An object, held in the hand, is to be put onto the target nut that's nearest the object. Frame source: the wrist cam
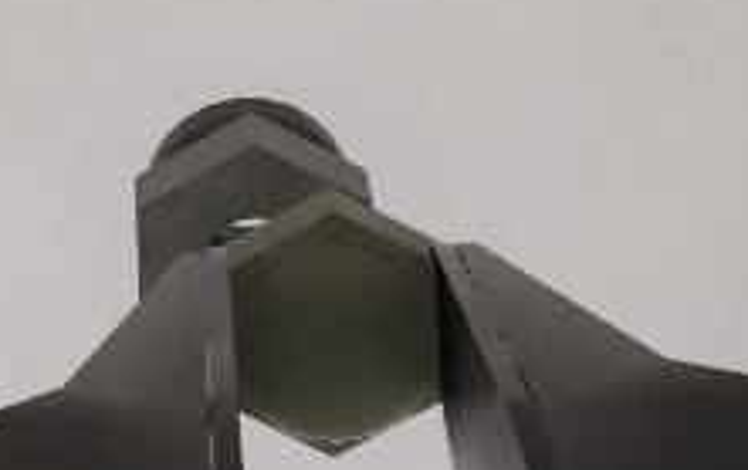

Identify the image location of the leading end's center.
(328, 303)
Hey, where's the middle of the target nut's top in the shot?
(257, 273)
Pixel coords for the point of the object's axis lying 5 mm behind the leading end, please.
(335, 345)
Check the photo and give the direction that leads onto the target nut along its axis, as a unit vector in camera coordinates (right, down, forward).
[0.01, -0.35, 0.94]
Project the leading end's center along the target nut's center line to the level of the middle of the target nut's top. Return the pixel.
(318, 239)
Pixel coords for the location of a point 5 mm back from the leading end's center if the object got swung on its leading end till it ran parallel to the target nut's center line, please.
(335, 346)
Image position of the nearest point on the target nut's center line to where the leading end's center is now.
(264, 339)
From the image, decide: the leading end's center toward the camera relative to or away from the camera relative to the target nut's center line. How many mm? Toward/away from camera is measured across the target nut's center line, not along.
1.7 mm toward
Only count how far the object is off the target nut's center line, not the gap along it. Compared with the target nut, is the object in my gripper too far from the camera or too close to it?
It's too close to the camera.
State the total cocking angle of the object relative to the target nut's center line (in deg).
0.3
